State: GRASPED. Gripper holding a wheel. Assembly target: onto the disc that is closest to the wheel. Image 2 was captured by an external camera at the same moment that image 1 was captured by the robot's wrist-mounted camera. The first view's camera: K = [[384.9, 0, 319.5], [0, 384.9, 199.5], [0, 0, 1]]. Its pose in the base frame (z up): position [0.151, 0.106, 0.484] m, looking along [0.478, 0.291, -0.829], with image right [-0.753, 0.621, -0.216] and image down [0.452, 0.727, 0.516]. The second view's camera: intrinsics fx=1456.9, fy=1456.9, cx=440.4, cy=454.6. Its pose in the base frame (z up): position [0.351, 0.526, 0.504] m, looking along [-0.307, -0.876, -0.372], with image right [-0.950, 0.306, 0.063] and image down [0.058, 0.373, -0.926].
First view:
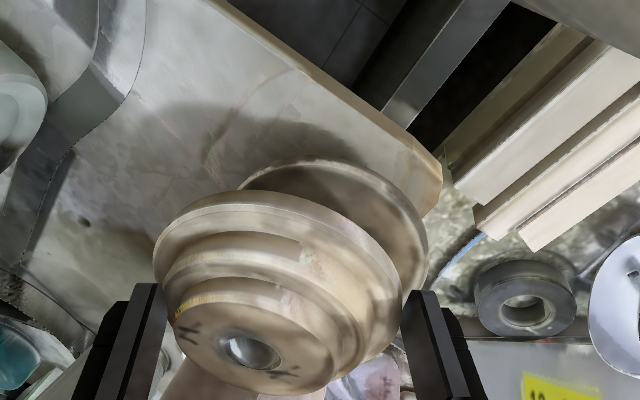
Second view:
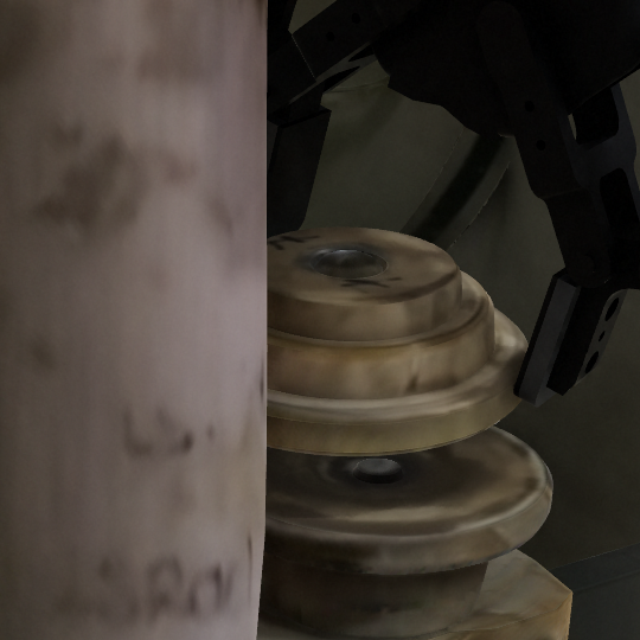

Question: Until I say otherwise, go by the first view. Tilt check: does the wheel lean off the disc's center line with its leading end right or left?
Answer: left
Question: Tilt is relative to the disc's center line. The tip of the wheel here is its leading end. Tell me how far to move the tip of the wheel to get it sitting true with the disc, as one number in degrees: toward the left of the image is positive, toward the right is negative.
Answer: -3°
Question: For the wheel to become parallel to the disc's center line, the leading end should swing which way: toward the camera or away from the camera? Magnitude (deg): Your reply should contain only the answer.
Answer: away, 6 deg
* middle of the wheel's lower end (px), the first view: (280, 283)
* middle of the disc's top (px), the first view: (319, 257)
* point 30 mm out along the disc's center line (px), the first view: (302, 307)
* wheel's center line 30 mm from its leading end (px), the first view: (256, 351)
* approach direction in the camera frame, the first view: [0.22, -0.52, 0.83]
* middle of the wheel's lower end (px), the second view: (349, 374)
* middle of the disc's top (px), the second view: (379, 462)
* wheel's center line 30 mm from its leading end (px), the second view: (350, 270)
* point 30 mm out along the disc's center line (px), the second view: (384, 357)
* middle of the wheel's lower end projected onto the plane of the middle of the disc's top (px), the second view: (346, 451)
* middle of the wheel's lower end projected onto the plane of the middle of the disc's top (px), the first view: (295, 249)
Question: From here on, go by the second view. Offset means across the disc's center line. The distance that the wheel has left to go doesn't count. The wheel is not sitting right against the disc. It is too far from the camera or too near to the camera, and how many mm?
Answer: Too far from the camera, by 7.0 mm.
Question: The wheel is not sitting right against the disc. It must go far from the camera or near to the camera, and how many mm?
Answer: Near to the camera, by 7.0 mm.
